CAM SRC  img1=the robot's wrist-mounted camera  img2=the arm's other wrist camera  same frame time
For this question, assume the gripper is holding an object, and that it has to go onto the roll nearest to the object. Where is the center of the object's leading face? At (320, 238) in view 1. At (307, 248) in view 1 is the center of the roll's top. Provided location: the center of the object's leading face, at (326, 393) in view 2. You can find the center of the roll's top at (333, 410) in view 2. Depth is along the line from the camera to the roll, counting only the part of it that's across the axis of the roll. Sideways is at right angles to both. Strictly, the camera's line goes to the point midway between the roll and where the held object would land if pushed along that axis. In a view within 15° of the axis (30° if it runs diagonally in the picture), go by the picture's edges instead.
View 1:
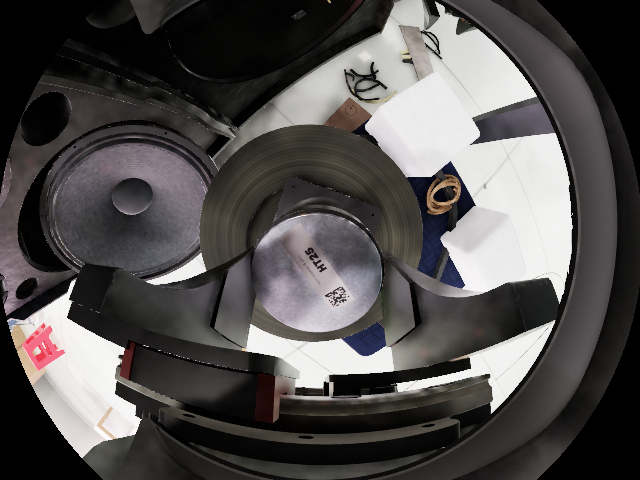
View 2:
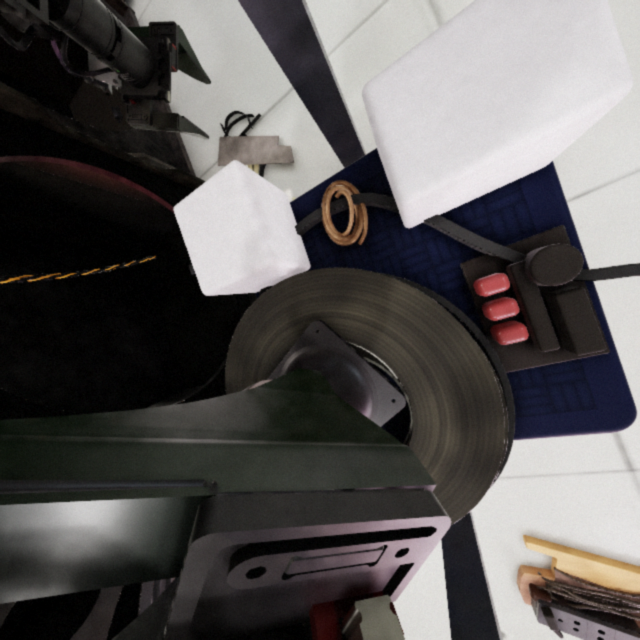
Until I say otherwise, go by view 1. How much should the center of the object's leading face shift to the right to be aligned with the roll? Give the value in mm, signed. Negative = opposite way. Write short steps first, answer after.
Leading end at (320, 238), roll at (307, 248)
Gap along the axis ≈ 1.3 mm
Pushed straight on, it lands at (320, 237)
Its miss has a component of 10.9 px to the right
Scale that way ≈ 1.06 px/mm
Offset = 10.9 / 1.06 = 10.3 mm
So: -10.3
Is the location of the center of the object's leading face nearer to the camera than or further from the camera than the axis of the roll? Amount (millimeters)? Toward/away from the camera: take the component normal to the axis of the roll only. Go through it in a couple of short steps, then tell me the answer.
View 1: leading end at (320, 238), roll at (307, 248)
View 2: leading end at (326, 393), roll at (333, 410)
Let g be the gap along the axis, d the offset away from view 1's camera, and s the offset to the right in view 1
s ≈ 10.3 mm
In view 1 it looks -12.1 mm out along the axis: 0.31 g + 0.95 d - 0.08 s = -12.1
In view 2 it looks -7.7 mm out along the axis: 0.58 g + 0.01 d - 0.81 s = -7.7
Solving: g = 1.3 mm, d = -12.3 mm
So: 12.3 mm nearer
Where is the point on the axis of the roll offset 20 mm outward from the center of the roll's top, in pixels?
(305, 255)
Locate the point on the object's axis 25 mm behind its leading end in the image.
(319, 246)
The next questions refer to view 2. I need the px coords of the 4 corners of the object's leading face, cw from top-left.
(317, 315), (410, 399), (334, 464), (260, 388)
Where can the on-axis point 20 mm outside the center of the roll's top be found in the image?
(324, 424)
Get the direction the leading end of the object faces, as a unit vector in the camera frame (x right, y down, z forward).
[0.36, -0.17, 0.92]
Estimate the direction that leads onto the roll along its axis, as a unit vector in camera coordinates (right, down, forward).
[0.38, -0.15, 0.91]
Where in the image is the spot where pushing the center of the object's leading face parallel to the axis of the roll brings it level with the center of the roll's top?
(326, 392)
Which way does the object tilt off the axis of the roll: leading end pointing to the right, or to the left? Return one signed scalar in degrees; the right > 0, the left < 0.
-1
